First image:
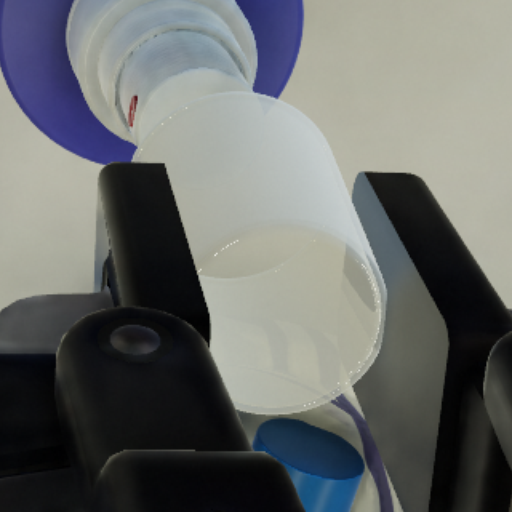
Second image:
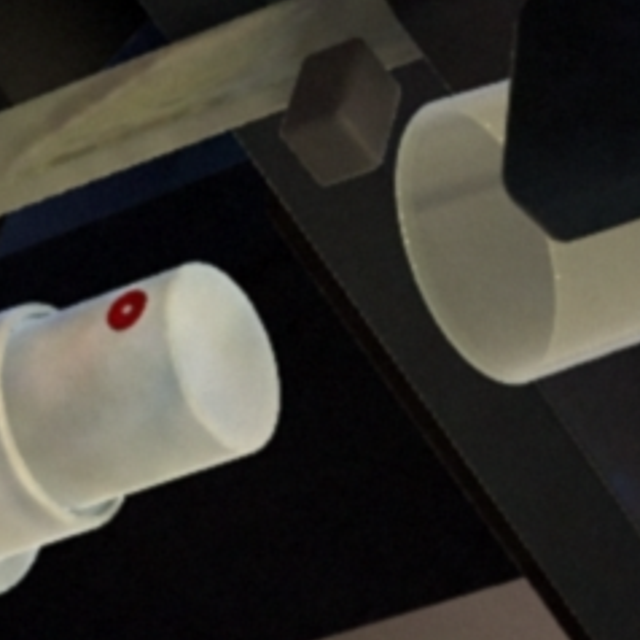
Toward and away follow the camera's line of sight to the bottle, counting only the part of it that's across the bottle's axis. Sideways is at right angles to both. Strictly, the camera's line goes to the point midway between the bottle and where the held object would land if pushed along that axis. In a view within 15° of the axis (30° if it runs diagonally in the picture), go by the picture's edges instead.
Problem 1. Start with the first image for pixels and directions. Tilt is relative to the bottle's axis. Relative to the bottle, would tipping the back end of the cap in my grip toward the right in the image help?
Yes

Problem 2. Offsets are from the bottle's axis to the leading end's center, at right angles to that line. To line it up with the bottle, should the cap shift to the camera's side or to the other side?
the other side

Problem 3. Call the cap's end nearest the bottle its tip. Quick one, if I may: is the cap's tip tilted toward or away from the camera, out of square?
Toward

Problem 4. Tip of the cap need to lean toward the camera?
No

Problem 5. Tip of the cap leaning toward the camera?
Yes
